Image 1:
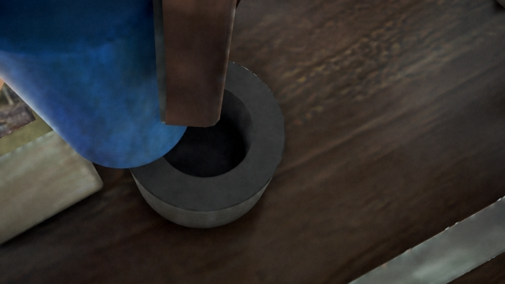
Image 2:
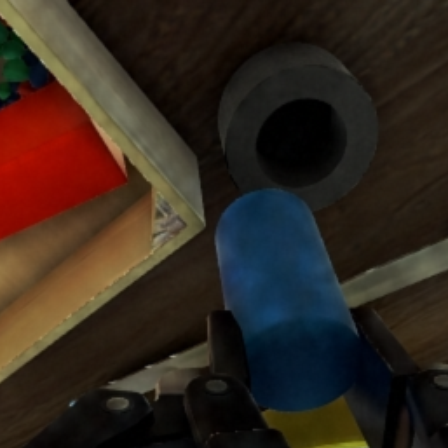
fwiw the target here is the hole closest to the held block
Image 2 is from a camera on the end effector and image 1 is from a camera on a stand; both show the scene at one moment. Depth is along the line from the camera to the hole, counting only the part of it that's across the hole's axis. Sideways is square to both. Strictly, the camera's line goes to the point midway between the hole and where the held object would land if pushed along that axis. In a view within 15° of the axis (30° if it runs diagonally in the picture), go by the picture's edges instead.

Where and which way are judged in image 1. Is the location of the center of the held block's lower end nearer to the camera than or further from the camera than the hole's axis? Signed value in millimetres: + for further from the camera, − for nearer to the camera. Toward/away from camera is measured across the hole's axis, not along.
-6.6
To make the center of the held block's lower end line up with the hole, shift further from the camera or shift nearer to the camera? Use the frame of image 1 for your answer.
further
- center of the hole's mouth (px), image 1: (204, 129)
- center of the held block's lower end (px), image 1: (125, 103)
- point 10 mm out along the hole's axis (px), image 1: (205, 117)
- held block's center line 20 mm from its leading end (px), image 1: (110, 68)
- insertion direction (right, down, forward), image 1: [-0.11, 0.31, 0.94]
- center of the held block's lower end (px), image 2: (264, 233)
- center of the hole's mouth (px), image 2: (300, 144)
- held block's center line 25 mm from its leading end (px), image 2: (276, 281)
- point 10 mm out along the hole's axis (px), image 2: (306, 155)
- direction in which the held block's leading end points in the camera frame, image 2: [0.02, -0.64, 0.77]
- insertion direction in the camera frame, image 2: [0.04, -0.58, 0.81]
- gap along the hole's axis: 41.6 mm
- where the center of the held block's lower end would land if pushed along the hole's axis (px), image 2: (248, 179)
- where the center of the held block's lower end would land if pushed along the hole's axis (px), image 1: (143, 157)
